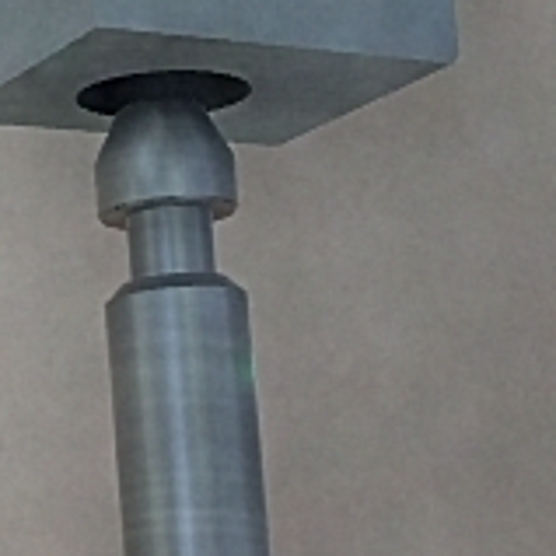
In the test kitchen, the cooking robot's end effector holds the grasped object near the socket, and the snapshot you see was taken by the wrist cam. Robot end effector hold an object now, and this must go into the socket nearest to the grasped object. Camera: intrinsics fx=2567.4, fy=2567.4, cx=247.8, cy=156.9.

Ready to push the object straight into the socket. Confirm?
Not yet. Move the object 2.5 mm away from the camera. Then push it straight in.
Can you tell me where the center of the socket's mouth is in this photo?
(163, 95)
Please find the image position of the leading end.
(159, 107)
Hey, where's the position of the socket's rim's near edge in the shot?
(162, 70)
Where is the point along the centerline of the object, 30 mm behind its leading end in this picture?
(195, 535)
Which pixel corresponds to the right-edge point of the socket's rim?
(251, 89)
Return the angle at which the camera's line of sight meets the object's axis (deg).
76°
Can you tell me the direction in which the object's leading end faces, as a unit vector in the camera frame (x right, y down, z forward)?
[-0.09, -0.97, 0.23]
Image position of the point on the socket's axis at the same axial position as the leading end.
(165, 116)
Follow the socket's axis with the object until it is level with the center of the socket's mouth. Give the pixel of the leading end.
(157, 86)
